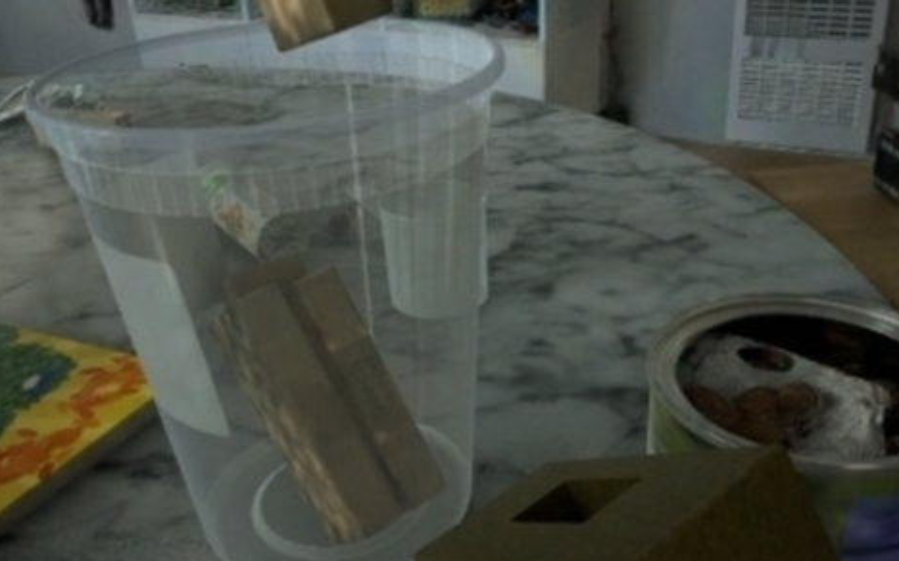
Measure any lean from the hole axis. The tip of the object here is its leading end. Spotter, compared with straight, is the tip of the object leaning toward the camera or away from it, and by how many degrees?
Away from the camera, 16°

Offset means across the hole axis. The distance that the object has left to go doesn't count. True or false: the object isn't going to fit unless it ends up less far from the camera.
False

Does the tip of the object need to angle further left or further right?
Further right
